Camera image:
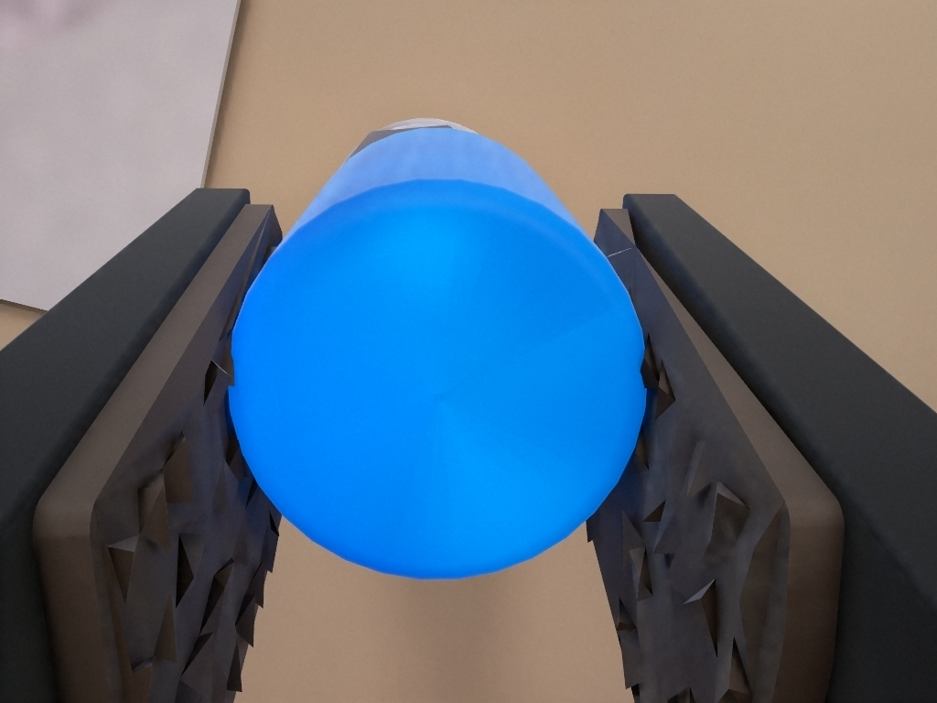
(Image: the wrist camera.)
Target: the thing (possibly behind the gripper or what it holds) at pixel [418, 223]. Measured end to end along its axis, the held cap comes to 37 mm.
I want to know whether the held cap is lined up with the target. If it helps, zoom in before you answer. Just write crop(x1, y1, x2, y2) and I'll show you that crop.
crop(120, 0, 650, 530)
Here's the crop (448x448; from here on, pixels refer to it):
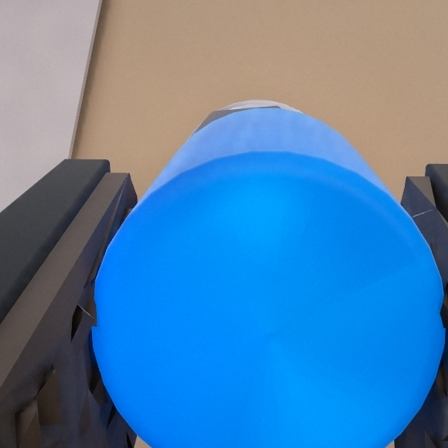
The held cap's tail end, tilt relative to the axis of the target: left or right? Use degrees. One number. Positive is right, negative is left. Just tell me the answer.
1
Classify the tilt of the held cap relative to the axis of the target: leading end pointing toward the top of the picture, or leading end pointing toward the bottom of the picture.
Up
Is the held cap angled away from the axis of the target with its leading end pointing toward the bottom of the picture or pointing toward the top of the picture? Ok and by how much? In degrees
Up, 9 deg
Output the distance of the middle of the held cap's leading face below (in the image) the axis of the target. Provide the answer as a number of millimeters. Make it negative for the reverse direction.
3.4
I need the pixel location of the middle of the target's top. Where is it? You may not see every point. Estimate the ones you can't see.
(252, 188)
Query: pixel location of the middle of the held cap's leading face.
(267, 221)
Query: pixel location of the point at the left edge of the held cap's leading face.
(155, 221)
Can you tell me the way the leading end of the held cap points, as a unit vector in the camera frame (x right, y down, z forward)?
[-0.03, -0.29, 0.96]
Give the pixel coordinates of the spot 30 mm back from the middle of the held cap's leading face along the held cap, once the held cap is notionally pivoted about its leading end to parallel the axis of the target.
(264, 242)
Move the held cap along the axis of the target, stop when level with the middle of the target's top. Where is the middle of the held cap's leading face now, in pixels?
(268, 219)
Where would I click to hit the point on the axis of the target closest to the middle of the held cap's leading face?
(251, 189)
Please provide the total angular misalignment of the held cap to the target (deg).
9 deg
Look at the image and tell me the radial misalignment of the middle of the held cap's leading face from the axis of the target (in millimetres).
3.9 mm
